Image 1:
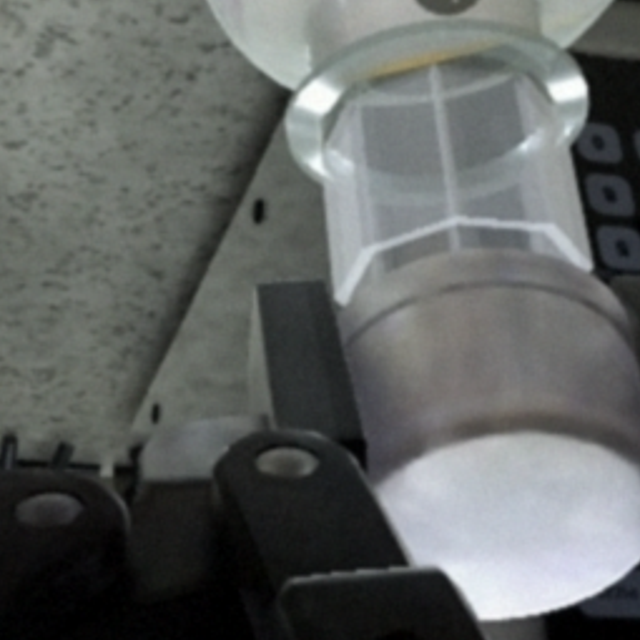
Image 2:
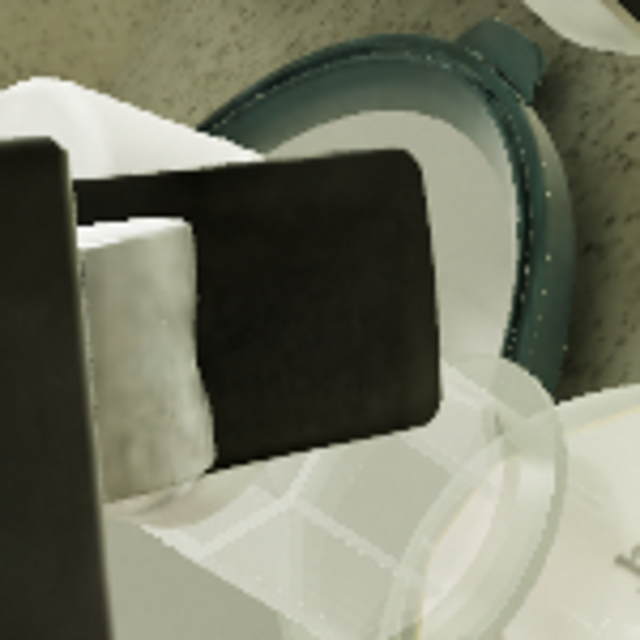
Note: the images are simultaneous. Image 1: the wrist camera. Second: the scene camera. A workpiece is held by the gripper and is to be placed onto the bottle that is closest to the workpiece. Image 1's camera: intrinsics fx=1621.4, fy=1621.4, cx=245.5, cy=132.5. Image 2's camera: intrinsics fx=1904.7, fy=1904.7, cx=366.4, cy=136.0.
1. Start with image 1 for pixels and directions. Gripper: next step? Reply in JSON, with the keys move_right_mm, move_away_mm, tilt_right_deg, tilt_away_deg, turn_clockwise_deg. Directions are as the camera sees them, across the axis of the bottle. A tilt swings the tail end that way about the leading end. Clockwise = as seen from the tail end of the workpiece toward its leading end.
{"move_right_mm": -0.1, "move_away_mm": -3.4, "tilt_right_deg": -1, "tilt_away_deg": 13, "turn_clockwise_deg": 0}
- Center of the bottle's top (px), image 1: [462, 284]
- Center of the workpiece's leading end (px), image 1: [473, 352]
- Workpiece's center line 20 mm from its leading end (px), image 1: [501, 516]
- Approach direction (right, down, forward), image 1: [-0.06, -0.82, 0.57]
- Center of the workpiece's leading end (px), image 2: [203, 339]
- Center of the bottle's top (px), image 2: [246, 411]
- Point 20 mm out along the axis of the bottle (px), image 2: [63, 291]
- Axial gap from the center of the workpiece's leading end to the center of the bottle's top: 6.2 mm
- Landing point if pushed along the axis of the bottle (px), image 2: [256, 375]
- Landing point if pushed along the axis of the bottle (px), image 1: [465, 299]
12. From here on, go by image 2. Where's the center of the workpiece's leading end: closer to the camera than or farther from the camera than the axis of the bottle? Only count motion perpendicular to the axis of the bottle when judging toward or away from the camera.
Farther
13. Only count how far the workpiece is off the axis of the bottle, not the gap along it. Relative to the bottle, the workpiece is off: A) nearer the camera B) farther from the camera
B
